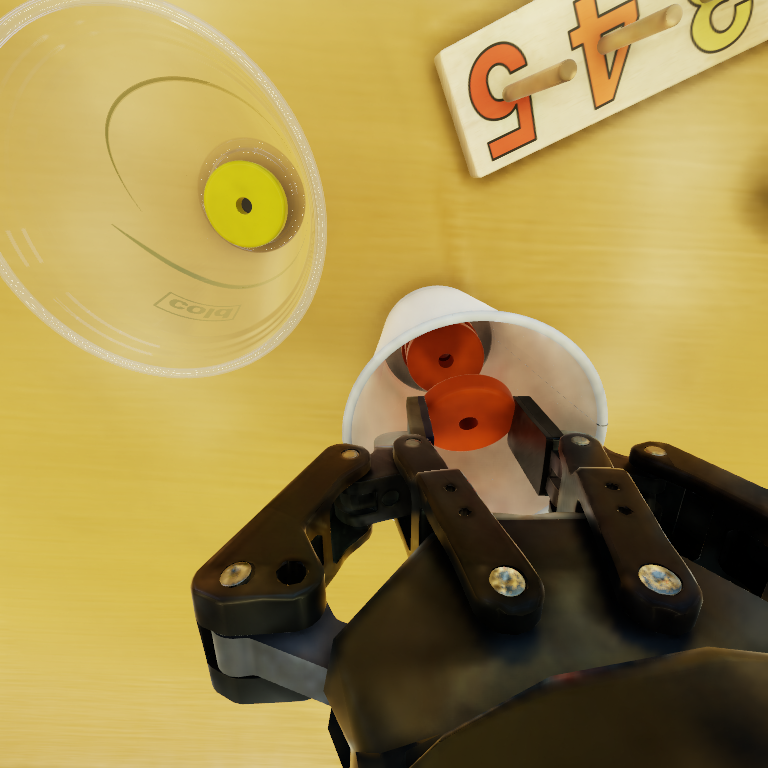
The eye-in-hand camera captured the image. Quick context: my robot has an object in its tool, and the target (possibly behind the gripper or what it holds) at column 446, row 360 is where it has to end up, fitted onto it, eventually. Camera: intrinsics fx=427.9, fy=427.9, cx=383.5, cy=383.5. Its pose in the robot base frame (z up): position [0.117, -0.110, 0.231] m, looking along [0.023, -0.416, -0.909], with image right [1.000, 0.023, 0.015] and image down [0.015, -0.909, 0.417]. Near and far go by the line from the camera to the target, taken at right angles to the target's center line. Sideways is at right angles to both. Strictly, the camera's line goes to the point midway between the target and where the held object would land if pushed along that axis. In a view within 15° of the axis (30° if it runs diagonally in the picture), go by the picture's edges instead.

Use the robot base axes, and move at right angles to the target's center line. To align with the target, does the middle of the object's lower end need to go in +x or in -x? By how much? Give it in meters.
0.002 m -x
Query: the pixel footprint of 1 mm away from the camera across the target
1.9
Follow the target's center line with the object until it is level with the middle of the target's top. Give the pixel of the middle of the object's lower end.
[448, 367]
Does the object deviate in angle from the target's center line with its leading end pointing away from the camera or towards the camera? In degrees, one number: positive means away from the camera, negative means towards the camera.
-19
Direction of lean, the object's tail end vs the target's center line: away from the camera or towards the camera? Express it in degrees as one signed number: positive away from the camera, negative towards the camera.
19
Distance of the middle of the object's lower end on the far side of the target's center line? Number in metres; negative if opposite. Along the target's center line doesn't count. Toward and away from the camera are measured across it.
0.004
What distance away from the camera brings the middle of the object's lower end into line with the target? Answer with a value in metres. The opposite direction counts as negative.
-0.004
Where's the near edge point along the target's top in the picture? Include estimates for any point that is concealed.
[432, 326]
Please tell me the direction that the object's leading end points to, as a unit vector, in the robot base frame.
[-0.03, 0.33, -0.94]
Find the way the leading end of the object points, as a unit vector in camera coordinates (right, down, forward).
[-0.04, -0.70, 0.72]
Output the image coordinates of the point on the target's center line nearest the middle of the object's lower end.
[461, 398]
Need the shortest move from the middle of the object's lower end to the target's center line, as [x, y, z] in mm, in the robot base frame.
[-1.5, 3.4, 0.0]
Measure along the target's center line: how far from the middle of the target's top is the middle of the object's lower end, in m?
0.041 m
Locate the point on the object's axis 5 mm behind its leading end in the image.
[466, 415]
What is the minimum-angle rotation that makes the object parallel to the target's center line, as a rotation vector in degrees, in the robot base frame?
[-19, -2, 0]
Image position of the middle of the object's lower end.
[464, 406]
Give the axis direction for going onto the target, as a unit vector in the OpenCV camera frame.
[-0.01, -0.42, 0.91]
